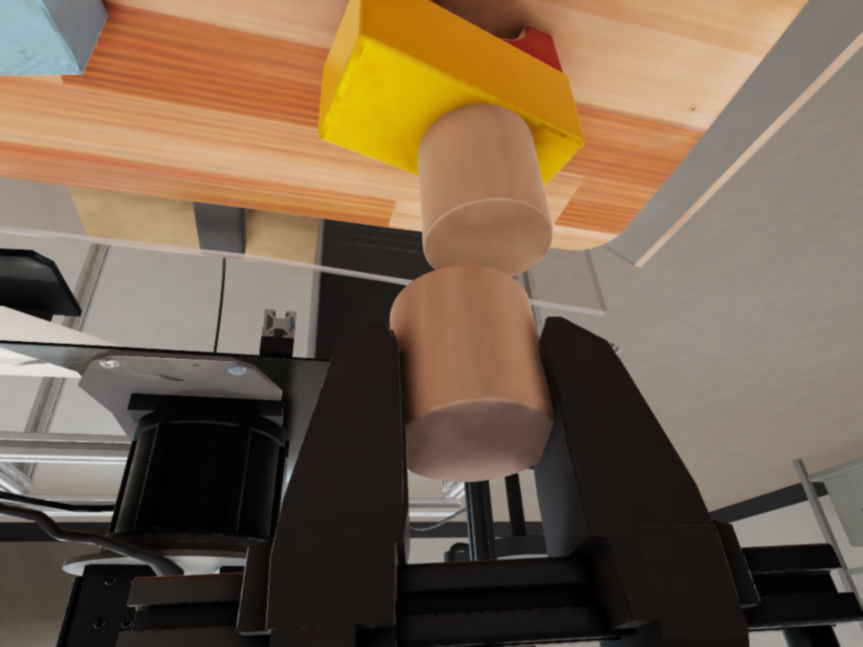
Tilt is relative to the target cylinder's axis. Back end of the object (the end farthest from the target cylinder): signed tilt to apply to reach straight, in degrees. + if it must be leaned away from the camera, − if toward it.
9.6°

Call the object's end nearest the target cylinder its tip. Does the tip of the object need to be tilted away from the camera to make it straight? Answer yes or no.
no

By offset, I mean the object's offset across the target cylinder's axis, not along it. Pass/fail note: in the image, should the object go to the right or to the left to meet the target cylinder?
To the right

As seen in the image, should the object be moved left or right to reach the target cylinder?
Right

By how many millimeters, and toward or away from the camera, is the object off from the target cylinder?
1.7 mm away from the camera.

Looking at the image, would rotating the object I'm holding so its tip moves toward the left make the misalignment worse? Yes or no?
Yes

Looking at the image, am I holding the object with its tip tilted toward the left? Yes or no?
Yes

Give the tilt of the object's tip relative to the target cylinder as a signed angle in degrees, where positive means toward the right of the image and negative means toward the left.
-1.6°
